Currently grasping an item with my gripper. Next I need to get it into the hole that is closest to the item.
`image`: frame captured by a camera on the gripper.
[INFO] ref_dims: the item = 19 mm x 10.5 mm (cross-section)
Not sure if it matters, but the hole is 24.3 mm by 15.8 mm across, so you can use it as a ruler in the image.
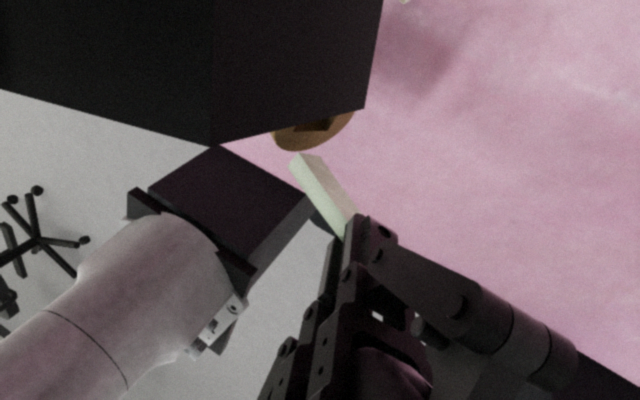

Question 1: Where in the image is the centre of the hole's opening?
(317, 120)
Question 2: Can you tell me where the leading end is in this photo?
(303, 161)
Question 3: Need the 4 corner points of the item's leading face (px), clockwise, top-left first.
(298, 152), (320, 156), (308, 169), (286, 166)
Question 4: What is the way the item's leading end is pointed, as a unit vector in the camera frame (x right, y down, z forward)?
[-0.56, -0.74, 0.38]
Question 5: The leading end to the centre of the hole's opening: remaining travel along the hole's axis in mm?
16 mm
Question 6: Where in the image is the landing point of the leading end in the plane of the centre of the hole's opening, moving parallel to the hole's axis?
(290, 138)
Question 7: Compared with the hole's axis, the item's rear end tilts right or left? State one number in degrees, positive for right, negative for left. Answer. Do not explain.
6.6
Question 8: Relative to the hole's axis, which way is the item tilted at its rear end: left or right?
right
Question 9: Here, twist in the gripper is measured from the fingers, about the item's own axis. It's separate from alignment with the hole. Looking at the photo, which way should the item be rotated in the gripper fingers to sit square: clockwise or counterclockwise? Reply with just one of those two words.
counterclockwise
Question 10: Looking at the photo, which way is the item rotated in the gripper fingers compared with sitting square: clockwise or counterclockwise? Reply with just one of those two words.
clockwise
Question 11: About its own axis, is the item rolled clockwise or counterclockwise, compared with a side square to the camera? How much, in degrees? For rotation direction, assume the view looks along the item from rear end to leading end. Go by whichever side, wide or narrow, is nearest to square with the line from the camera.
24.2° counterclockwise
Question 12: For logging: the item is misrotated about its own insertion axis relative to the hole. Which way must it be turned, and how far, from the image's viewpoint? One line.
counterclockwise 18.0 degrees
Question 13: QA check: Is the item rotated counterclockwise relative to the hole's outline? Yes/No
No
